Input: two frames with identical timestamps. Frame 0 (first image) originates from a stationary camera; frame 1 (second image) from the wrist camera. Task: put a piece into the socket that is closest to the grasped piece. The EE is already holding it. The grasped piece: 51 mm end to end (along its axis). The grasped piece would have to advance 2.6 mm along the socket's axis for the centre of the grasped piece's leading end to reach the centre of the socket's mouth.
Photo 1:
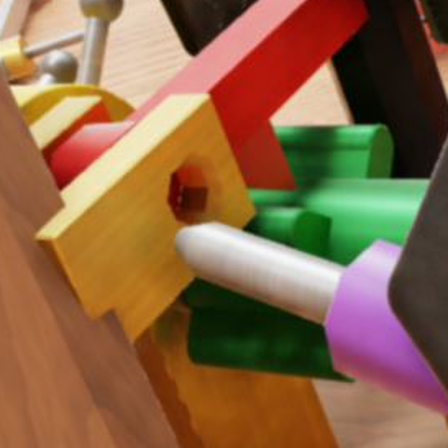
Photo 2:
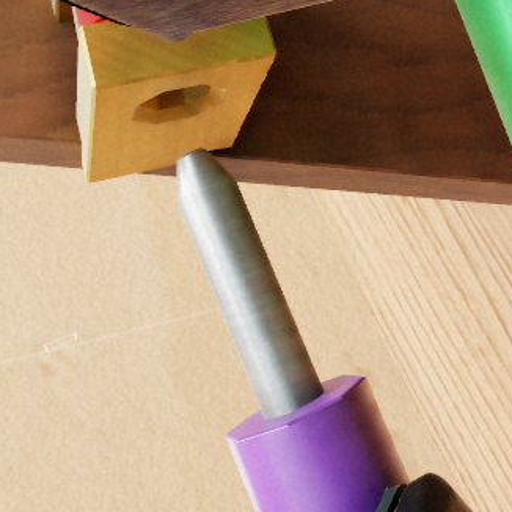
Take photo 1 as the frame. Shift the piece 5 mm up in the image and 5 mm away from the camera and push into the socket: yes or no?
No. Tilt the piece's tail end 13 degrees up in the image, pivoting on its leading end. Then make that move, and slide it straight in.
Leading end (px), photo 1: (181, 240)
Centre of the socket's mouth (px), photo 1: (195, 193)
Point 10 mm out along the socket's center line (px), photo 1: (267, 195)
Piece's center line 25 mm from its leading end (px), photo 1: (368, 308)
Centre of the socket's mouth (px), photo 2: (178, 104)
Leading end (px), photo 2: (190, 152)
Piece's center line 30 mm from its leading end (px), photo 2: (316, 458)
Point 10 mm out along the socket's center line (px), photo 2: (205, 209)
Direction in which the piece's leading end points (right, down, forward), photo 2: [-0.39, -0.90, 0.18]
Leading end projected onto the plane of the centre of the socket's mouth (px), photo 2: (184, 127)
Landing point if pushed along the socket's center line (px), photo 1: (162, 239)
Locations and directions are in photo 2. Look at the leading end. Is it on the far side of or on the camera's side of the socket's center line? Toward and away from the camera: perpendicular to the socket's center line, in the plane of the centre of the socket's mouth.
Far side
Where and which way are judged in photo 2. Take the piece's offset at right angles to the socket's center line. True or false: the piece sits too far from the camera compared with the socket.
True
